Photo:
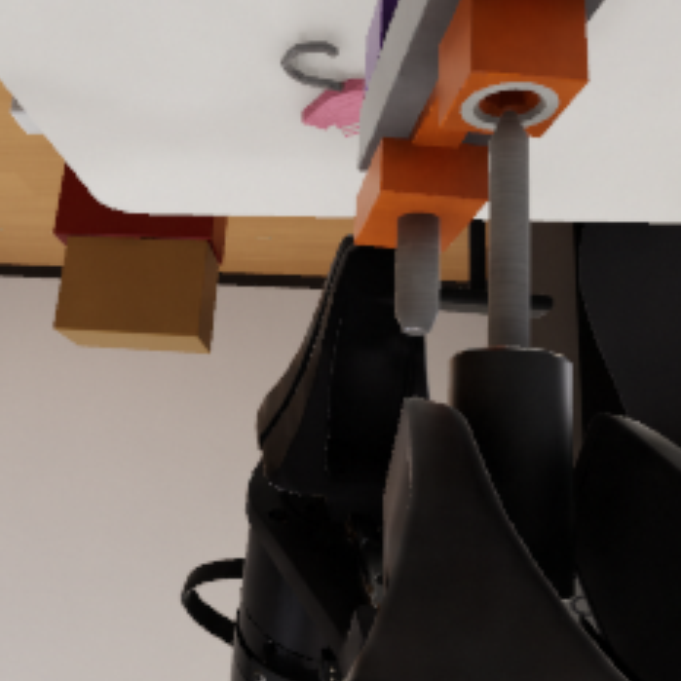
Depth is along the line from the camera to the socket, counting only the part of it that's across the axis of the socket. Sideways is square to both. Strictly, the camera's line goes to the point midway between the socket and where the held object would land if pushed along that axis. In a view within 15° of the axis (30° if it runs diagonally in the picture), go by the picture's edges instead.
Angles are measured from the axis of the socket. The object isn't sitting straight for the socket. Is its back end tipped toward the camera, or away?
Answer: Away
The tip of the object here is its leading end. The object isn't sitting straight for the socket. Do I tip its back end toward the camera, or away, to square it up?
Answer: Toward
